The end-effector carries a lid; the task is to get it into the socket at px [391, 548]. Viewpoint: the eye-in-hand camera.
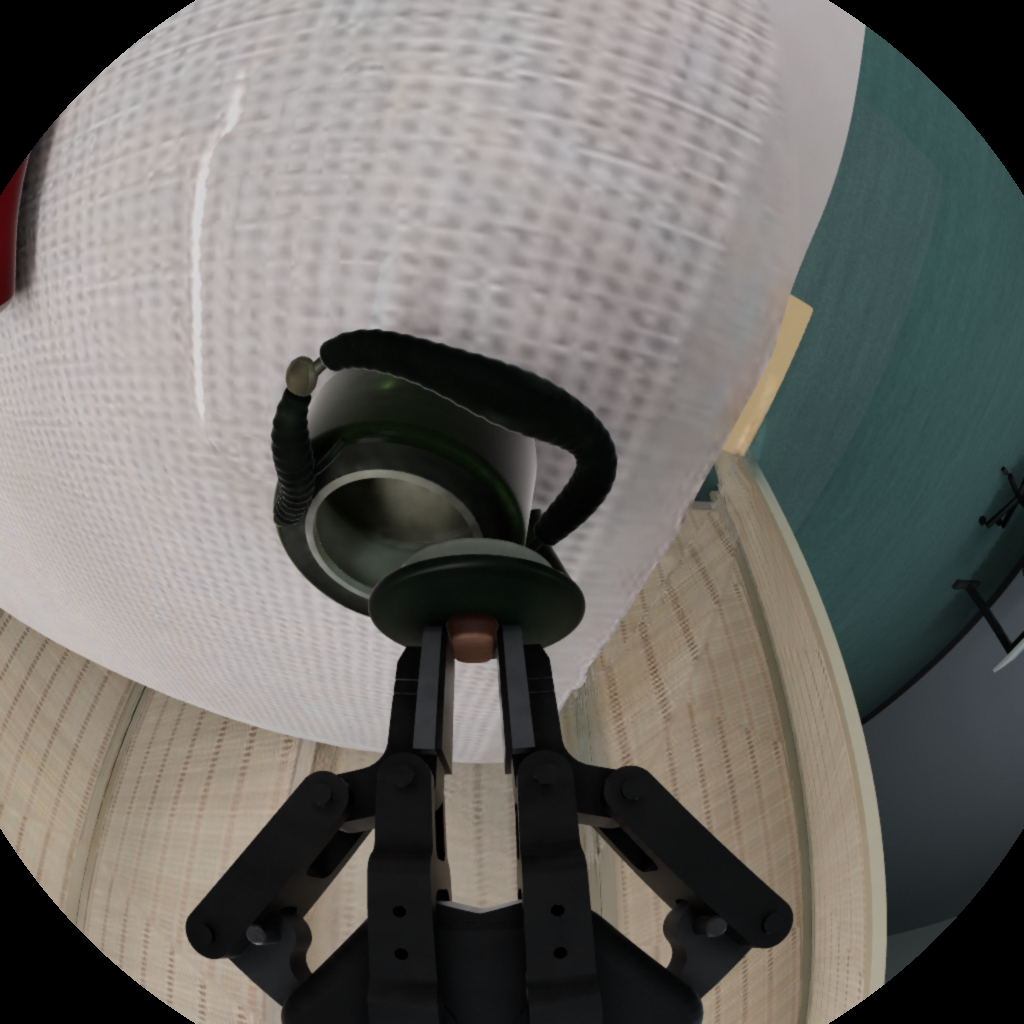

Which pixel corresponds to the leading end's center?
(476, 583)
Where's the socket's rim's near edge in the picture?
(396, 479)
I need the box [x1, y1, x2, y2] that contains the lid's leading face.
[398, 535, 554, 617]
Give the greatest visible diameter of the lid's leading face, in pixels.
157
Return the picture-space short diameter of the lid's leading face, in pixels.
82
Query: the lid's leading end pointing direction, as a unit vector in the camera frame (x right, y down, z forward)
[-0.05, -0.76, 0.65]
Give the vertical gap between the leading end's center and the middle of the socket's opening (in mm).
11.5
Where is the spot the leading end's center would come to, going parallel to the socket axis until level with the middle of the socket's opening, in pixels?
(477, 556)
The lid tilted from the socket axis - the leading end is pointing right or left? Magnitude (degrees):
3.6 deg left
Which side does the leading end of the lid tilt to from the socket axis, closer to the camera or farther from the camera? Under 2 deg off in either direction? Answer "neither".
closer
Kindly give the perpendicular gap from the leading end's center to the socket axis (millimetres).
27.6
